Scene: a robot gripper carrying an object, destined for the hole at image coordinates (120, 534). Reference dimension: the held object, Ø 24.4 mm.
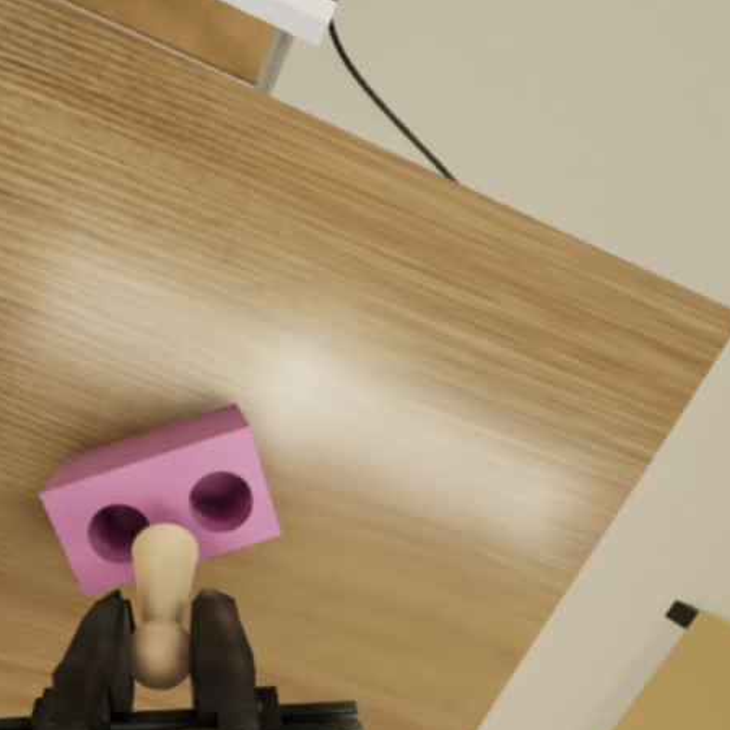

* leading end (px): (165, 550)
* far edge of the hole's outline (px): (115, 563)
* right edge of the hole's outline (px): (151, 539)
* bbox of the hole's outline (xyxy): [87, 504, 151, 563]
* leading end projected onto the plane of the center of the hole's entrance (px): (166, 533)
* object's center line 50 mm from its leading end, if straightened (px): (160, 620)
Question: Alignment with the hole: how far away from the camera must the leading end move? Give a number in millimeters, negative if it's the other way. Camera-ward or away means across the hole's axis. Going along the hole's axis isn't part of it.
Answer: 4
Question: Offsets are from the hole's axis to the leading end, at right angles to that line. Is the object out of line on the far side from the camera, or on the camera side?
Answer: On the camera side, 4 mm.
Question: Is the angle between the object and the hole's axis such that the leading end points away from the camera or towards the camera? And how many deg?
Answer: towards, 14°
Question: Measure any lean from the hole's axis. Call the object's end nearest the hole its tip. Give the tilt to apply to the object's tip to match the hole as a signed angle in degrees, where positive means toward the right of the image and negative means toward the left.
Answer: +2°
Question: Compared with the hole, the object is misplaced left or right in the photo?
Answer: Right
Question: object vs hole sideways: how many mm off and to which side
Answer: 18 mm, right
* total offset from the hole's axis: 18 mm
